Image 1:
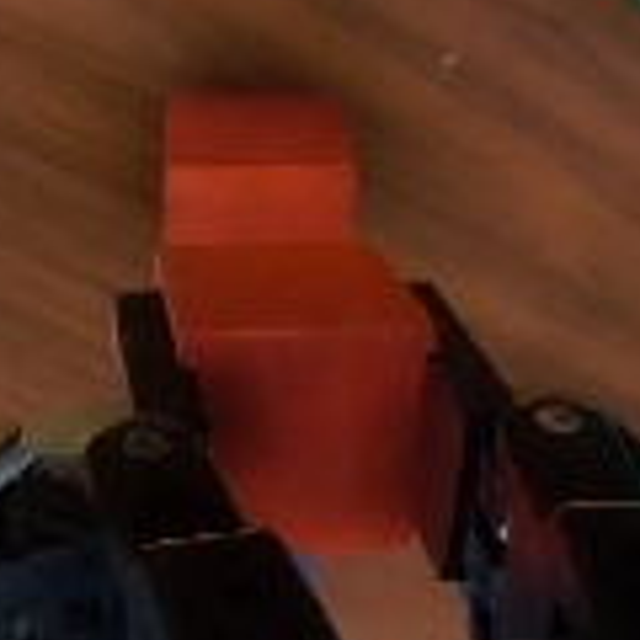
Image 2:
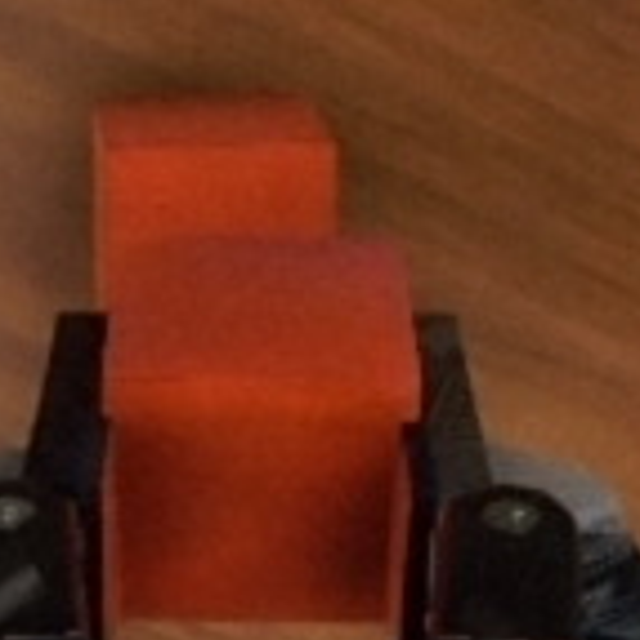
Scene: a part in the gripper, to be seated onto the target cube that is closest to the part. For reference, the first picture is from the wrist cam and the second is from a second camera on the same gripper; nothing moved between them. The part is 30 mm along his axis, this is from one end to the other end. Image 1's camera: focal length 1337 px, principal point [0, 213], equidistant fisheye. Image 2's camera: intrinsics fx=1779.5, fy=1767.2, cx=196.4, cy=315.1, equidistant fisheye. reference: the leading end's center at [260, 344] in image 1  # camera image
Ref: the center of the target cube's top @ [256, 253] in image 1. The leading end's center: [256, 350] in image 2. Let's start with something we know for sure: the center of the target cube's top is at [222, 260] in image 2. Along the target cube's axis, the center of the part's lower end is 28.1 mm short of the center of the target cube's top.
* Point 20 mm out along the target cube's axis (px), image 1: [260, 318]
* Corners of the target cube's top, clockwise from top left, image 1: [163, 160], [357, 166], [342, 340], [159, 335]
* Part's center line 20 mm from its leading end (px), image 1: [288, 407]
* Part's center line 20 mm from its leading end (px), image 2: [257, 453]
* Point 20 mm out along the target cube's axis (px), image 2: [244, 318]
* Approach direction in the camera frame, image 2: [-0.11, -0.36, 0.93]
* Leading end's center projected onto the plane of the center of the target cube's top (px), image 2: [224, 265]
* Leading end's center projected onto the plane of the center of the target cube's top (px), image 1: [254, 249]
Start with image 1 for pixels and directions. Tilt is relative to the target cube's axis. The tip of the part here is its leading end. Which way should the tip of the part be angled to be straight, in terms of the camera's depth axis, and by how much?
Toward the camera, 7.7°
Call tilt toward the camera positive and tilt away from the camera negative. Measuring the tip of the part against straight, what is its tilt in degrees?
-7.7°
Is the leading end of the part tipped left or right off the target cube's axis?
Left
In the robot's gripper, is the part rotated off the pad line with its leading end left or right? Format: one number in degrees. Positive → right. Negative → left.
0.1
